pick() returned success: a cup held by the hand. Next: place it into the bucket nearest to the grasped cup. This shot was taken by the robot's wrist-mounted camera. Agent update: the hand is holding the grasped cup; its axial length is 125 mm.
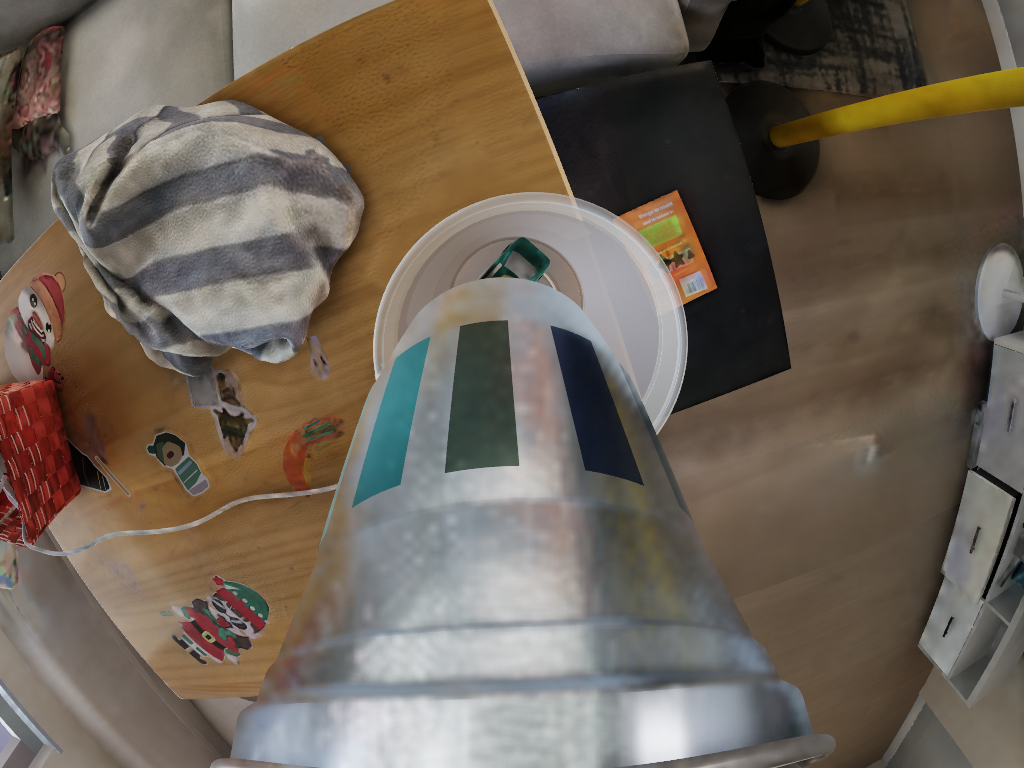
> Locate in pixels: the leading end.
(499, 368)

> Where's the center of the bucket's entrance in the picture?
(533, 357)

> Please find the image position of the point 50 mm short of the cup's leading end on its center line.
(507, 490)

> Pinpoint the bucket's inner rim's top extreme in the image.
(535, 199)

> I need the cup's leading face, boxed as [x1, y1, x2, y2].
[398, 275, 599, 441]

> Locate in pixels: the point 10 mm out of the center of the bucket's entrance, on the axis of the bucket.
(536, 364)

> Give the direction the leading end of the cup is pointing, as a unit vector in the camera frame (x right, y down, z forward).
[-0.06, -0.60, 0.80]

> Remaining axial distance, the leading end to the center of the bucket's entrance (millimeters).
Hard to tell from nearly end-on: probably 17 to 35 mm. A look from the side would help.

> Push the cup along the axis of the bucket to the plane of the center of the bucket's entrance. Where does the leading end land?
(499, 353)

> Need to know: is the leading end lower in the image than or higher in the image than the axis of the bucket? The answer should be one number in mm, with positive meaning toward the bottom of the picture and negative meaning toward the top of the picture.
-1.4

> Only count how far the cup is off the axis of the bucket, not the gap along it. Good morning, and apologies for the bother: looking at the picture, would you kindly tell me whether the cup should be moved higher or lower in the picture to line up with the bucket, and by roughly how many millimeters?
Lower, by 1.4 mm

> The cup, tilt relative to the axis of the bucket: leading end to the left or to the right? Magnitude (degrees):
Left, 1 degree

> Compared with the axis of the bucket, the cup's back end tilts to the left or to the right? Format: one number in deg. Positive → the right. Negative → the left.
1

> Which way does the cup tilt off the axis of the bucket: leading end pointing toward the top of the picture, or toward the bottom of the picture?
Up

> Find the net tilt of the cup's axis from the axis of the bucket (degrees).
20 degrees
